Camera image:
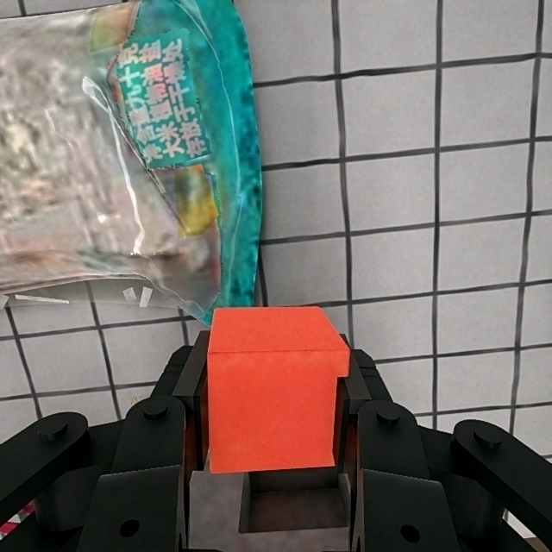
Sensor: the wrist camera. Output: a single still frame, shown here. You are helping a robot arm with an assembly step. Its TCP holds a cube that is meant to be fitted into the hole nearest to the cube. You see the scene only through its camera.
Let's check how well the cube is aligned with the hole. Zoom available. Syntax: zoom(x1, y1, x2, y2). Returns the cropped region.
zoom(120, 222, 450, 552)
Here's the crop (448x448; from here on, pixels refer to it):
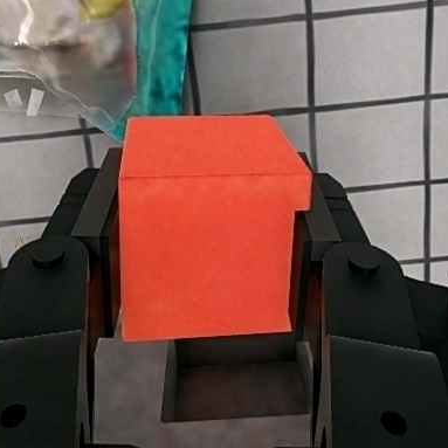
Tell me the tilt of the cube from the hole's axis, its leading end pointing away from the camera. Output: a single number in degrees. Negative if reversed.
-1
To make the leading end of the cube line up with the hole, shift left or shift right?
right
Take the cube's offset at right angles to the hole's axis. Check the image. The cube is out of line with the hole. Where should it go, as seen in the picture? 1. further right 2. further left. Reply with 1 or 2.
1
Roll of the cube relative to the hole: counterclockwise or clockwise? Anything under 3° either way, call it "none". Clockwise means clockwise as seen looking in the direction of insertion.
counterclockwise
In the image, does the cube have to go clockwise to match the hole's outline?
Yes.
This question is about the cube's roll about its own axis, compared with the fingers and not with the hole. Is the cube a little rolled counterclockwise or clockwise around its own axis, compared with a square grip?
counterclockwise
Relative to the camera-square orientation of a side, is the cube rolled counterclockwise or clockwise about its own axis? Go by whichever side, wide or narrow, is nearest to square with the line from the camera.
counterclockwise
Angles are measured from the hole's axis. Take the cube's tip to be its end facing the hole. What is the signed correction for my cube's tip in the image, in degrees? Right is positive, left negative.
5°
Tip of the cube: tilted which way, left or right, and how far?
5° to the left
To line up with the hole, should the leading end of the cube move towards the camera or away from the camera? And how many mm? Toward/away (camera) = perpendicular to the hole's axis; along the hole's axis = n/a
10.3 mm away
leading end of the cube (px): (204, 282)
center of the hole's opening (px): (236, 355)
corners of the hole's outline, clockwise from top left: (171, 311), (295, 303), (321, 413), (160, 423)
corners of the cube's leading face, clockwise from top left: (129, 243), (264, 237), (301, 332), (121, 344)
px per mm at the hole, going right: 3.7
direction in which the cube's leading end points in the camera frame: [-0.02, 0.97, 0.23]
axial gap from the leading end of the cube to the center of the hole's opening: 31.1 mm
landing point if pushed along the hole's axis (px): (213, 391)
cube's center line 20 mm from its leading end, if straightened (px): (198, 204)
